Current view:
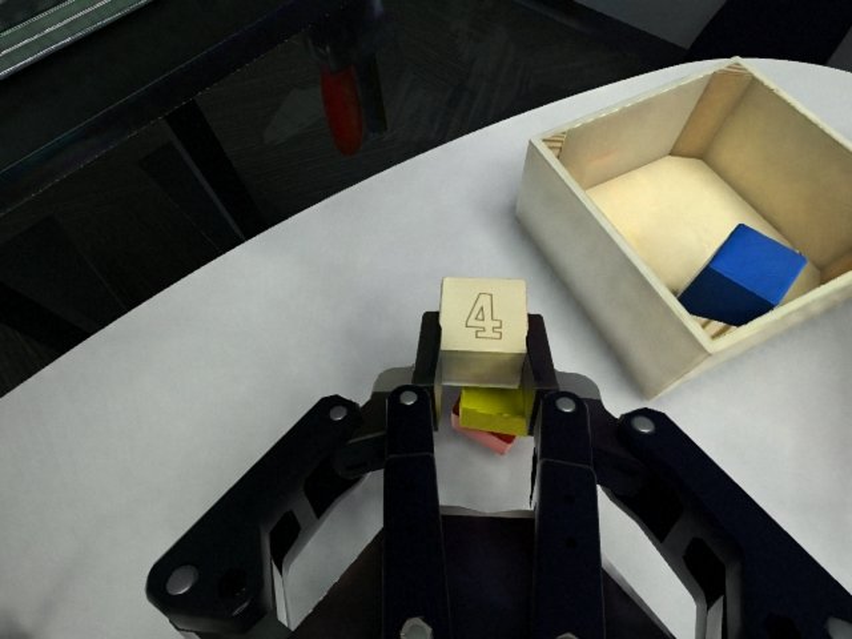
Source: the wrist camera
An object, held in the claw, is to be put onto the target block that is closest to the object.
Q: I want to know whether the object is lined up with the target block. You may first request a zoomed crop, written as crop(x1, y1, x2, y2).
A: crop(390, 240, 600, 450)
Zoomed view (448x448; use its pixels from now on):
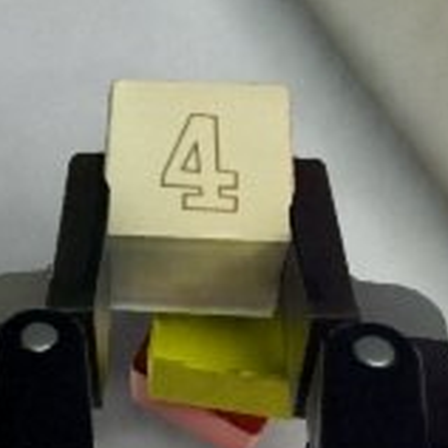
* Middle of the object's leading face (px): (191, 240)
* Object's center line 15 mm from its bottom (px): (194, 197)
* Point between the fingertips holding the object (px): (194, 195)
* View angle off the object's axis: 29 degrees
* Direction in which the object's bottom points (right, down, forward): [0.06, 0.54, 0.84]
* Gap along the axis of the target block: 3.7 mm
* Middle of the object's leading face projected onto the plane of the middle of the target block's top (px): (190, 248)
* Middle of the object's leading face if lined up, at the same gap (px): (243, 284)
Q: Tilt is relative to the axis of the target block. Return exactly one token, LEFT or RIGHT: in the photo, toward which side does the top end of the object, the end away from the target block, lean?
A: LEFT
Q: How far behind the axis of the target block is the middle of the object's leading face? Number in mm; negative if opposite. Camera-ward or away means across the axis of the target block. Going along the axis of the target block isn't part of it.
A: +6.3
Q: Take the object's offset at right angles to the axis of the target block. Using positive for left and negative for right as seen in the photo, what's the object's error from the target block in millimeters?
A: +10.6 mm
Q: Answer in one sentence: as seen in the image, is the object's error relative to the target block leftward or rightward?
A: Its error is leftward.
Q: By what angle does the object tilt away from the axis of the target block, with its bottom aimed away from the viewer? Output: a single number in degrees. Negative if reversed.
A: -5
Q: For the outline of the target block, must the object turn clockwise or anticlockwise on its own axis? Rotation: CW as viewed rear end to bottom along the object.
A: Clockwise
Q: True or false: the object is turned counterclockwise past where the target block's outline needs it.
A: True
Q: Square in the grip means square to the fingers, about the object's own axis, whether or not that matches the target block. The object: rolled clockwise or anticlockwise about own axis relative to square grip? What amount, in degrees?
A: 0 degrees
